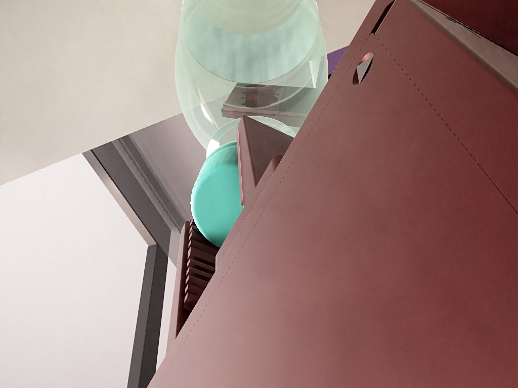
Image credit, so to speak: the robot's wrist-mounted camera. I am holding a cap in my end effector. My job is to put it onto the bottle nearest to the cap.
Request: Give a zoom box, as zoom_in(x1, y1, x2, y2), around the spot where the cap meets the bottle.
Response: zoom_in(160, 60, 340, 240)
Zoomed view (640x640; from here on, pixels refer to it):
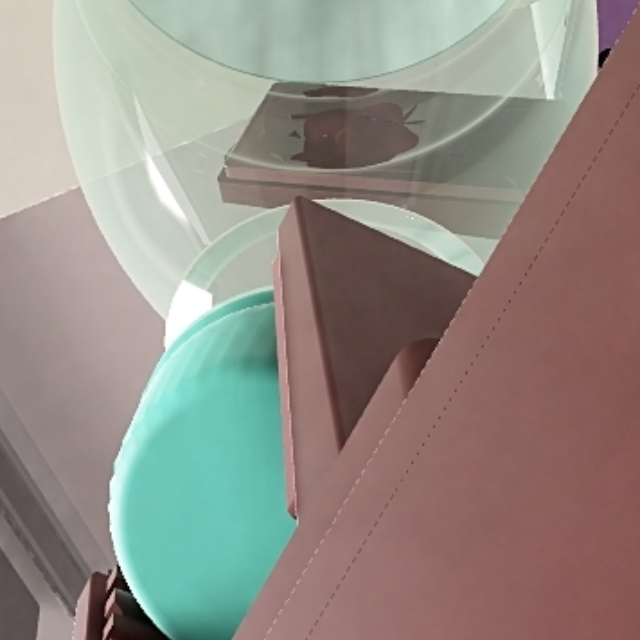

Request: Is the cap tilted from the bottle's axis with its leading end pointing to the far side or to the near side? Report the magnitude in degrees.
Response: 17 deg to the far side

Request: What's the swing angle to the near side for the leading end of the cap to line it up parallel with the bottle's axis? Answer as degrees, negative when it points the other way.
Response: 17

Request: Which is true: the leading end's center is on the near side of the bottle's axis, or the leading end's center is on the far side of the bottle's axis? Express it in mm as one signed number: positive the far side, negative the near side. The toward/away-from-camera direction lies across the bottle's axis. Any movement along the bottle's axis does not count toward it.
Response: -1

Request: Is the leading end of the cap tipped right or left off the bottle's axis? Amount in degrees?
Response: 8 deg right

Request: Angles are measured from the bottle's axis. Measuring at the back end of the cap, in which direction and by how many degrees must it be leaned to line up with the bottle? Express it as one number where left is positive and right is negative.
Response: -8°

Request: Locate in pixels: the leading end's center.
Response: (315, 451)

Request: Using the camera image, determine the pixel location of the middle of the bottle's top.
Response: (336, 349)

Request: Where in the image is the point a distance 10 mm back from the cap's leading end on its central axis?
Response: (300, 498)

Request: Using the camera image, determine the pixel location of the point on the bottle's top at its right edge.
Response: (508, 345)

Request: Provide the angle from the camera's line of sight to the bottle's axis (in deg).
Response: 39

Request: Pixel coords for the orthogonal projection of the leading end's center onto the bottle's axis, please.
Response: (340, 457)

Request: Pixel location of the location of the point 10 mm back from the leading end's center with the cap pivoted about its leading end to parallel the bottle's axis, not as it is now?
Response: (317, 525)

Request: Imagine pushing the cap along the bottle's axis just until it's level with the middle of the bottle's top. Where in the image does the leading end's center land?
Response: (313, 343)
